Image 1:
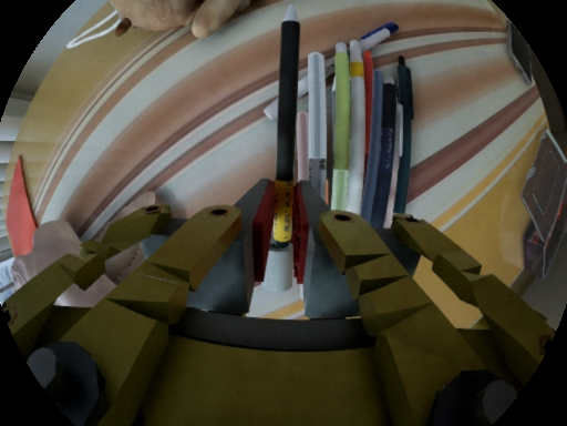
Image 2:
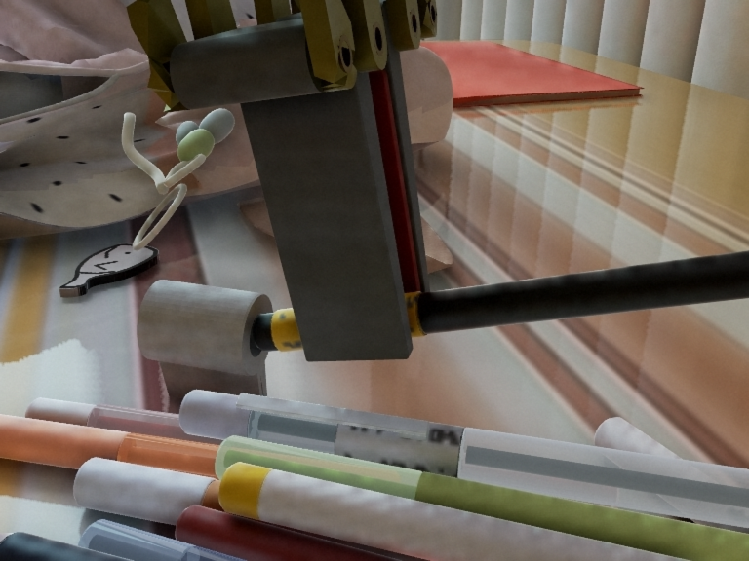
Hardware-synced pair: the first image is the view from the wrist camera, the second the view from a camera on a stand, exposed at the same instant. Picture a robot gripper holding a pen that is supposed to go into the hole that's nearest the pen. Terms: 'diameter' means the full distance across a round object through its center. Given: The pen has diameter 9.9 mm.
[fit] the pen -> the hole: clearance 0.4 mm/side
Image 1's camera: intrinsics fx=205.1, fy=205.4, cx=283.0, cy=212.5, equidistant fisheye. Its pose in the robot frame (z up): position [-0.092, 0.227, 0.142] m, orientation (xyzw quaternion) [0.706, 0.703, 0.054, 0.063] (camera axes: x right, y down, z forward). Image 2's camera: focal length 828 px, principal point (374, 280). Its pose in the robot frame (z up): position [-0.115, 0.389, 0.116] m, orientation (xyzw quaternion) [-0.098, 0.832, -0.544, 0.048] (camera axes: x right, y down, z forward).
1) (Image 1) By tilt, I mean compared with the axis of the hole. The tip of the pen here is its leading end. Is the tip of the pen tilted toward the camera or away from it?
away
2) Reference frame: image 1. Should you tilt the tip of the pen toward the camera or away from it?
toward
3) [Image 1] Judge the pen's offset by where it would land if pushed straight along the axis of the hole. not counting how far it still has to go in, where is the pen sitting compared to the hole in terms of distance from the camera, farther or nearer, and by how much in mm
nearer, 1.8 mm
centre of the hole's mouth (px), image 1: (278, 245)
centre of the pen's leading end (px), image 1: (282, 245)
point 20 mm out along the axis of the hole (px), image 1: (279, 213)
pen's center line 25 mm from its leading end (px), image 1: (283, 206)
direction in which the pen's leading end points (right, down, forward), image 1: [-0.04, 0.90, 0.43]
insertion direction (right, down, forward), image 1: [-0.04, 0.99, 0.17]
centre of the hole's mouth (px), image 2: (258, 334)
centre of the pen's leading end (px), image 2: (259, 333)
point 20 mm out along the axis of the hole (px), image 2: (338, 347)
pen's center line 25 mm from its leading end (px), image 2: (358, 321)
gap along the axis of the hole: 1.3 mm
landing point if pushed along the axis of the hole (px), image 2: (254, 332)
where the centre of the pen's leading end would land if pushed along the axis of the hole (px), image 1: (281, 247)
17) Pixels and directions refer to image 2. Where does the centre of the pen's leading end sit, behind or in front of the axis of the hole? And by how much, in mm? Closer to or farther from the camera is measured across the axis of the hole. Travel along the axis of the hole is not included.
2.9 mm in front
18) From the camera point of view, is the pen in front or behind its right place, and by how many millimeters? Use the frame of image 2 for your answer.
In front, 2.9 mm
